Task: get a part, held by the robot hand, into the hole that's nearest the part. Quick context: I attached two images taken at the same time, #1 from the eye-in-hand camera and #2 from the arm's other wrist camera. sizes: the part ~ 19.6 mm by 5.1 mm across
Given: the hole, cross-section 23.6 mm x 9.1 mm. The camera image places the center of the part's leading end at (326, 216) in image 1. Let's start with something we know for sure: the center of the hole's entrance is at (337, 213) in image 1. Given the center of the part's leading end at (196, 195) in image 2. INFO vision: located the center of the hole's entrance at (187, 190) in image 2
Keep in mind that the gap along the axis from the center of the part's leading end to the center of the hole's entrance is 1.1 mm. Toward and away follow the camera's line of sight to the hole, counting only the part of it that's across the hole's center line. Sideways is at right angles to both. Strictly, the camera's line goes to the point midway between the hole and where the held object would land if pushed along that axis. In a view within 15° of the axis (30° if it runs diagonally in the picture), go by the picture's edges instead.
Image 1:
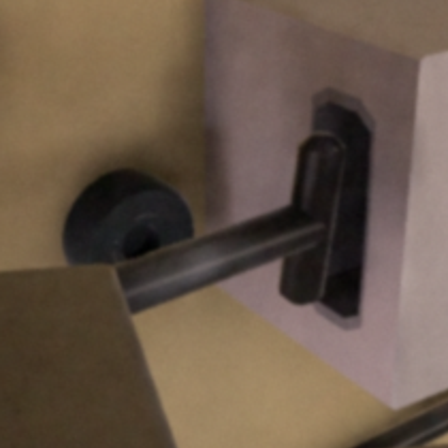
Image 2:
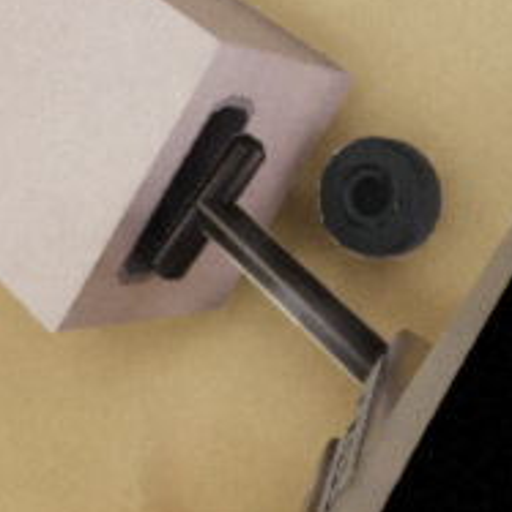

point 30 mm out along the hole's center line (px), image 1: (86, 287)
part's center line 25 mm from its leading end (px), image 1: (137, 285)
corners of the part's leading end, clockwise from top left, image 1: (324, 123), (355, 139), (328, 303), (300, 284)
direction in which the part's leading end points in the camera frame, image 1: [0.80, -0.27, 0.54]
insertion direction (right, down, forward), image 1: [0.86, -0.25, 0.44]
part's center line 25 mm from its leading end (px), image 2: (341, 333)
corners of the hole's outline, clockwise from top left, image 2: (216, 103), (254, 110), (161, 272), (117, 275)
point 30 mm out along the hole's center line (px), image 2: (383, 353)
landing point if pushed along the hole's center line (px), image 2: (189, 189)
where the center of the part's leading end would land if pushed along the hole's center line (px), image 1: (334, 213)
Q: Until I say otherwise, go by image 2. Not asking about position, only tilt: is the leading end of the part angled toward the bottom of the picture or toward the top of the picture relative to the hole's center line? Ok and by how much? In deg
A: up, 3°
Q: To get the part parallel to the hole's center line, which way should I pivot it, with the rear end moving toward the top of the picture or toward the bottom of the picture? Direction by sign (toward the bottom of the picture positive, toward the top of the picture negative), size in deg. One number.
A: -3
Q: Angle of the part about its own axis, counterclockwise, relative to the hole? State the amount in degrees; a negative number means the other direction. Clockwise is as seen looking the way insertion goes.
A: -6
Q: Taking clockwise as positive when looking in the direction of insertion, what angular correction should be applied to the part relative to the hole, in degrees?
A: -6°
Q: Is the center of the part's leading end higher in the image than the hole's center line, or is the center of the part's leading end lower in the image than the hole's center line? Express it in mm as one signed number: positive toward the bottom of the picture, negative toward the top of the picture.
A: -0.3
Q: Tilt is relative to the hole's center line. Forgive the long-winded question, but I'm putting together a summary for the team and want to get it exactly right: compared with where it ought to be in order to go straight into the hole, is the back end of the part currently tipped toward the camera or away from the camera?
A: Toward
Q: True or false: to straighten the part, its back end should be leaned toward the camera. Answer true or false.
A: false
